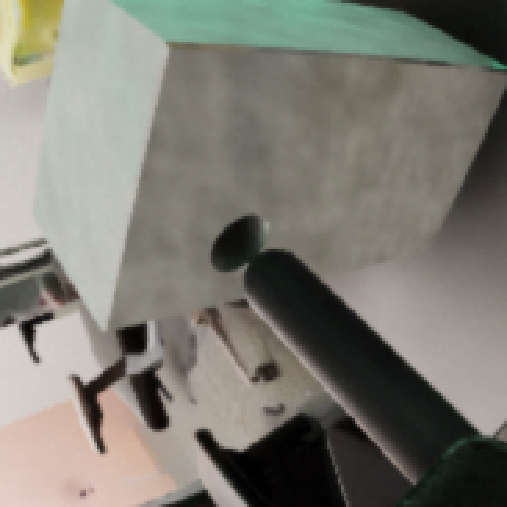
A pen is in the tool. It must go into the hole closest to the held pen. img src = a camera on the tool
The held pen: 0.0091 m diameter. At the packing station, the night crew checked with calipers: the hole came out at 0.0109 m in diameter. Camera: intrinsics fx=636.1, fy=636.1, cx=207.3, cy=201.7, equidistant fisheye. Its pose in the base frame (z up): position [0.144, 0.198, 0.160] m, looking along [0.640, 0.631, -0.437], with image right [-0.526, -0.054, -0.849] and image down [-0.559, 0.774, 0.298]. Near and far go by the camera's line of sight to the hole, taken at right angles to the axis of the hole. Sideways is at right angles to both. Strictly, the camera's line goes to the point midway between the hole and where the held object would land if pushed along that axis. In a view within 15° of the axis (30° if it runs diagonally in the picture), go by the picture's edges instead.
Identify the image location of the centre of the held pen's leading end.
(263, 269)
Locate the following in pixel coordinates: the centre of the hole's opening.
(240, 243)
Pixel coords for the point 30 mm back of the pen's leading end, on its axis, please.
(407, 417)
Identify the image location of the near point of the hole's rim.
(225, 228)
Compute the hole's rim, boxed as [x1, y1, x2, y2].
[210, 214, 268, 271]
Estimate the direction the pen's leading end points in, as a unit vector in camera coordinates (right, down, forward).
[-0.50, -0.50, 0.71]
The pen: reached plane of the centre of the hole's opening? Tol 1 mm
No
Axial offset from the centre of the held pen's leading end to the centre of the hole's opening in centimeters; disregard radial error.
0.9 cm
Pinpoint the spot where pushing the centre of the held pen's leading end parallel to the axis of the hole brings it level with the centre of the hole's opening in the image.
(226, 230)
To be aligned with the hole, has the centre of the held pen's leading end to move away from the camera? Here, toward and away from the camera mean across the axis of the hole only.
Yes
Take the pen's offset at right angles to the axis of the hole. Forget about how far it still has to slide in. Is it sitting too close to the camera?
Yes
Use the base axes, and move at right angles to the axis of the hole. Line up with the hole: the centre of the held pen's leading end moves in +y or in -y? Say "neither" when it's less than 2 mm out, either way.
+y
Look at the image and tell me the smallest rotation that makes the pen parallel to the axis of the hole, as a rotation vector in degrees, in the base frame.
[0, -2, -4]
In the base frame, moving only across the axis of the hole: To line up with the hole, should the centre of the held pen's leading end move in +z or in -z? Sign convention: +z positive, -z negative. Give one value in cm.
-0.3
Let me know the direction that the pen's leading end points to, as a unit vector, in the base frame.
[1.00, 0.08, -0.04]
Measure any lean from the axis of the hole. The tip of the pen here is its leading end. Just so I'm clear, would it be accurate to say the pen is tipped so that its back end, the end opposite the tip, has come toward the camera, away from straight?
Yes
